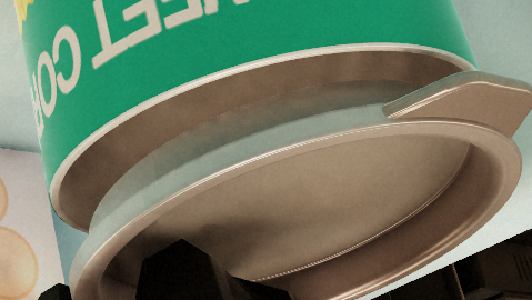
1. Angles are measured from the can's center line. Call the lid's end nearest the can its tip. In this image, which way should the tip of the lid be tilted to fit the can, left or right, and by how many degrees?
Right, 3 degrees
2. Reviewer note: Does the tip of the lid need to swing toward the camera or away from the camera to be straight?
The tip needs to swing 5° toward the camera.
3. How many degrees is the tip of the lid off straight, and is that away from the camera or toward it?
5°, away from the camera
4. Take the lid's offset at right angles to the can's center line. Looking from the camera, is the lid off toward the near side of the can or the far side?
Far side
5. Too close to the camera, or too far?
Too far.
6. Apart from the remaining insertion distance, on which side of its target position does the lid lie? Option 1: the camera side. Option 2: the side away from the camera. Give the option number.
2
